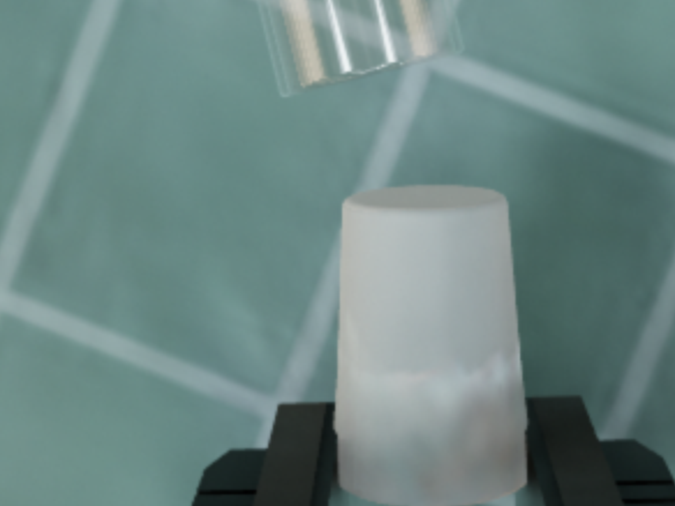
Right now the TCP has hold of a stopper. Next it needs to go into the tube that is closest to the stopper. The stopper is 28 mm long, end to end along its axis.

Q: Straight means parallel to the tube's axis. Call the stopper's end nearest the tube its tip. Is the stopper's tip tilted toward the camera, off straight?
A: Yes.
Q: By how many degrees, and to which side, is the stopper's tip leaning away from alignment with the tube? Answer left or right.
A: 12 degrees, right
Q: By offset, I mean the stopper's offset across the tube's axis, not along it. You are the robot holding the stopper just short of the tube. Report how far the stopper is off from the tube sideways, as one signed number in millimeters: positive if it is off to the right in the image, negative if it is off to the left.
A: +2.2 mm
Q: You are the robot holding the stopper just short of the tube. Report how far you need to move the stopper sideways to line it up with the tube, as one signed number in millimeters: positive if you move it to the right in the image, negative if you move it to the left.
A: -2.2 mm
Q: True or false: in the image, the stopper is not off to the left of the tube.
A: True
